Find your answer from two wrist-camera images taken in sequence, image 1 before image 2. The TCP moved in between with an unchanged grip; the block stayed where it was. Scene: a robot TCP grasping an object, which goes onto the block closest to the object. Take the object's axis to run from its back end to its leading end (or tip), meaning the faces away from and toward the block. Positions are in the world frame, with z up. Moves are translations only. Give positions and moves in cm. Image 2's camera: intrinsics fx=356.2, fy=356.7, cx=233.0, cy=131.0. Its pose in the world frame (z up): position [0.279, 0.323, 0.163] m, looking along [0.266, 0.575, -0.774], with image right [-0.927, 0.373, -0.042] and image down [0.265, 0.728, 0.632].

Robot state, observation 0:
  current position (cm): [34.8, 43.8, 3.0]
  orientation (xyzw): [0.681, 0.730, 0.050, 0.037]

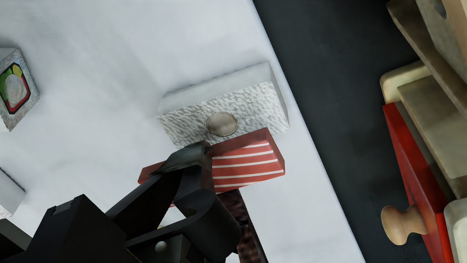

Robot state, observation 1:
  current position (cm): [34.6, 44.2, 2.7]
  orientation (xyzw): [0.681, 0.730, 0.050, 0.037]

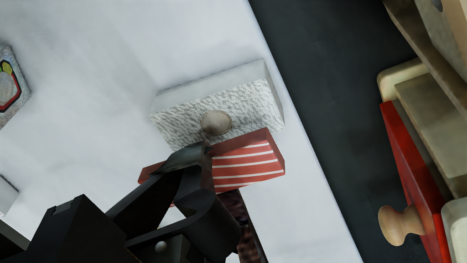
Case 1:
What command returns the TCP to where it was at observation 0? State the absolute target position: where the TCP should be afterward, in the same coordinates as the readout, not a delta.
[34.8, 43.8, 3.0]

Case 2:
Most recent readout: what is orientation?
[0.681, 0.730, 0.050, 0.037]
